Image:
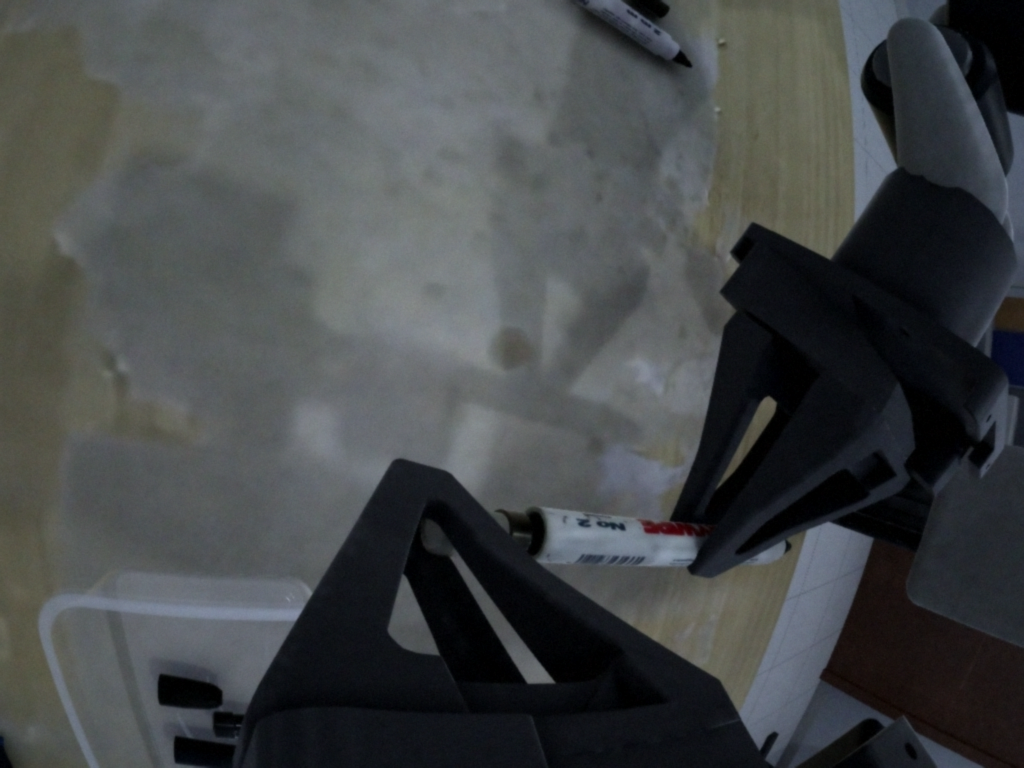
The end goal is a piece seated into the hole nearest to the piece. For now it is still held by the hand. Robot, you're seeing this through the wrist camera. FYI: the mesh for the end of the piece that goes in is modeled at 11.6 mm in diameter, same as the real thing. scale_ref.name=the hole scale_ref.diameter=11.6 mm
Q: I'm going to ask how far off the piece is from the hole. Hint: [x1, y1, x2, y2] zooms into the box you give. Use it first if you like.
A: [380, 450, 590, 660]
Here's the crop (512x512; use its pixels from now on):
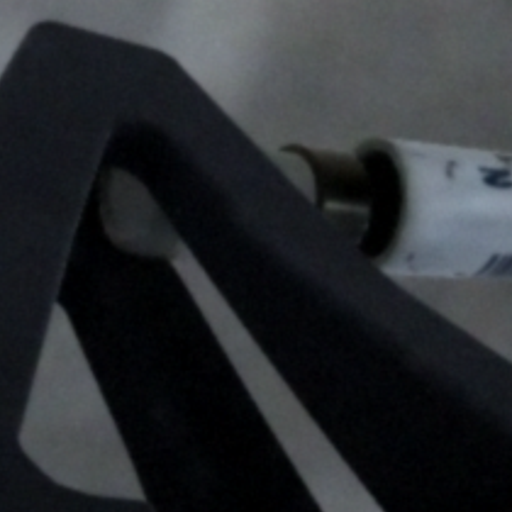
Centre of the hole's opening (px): x=368, y=204
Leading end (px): x=337, y=204
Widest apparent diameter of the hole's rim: 113 px
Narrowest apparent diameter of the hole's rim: 62 px
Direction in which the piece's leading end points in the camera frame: [0.79, 0.24, 0.56]
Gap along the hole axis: 0.0040 m
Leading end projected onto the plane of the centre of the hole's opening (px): x=369, y=207
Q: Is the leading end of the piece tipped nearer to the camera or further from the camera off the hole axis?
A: Further
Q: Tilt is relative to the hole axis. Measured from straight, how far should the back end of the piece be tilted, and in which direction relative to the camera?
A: 7°, away from the camera
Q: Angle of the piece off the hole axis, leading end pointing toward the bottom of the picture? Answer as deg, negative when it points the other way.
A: -1
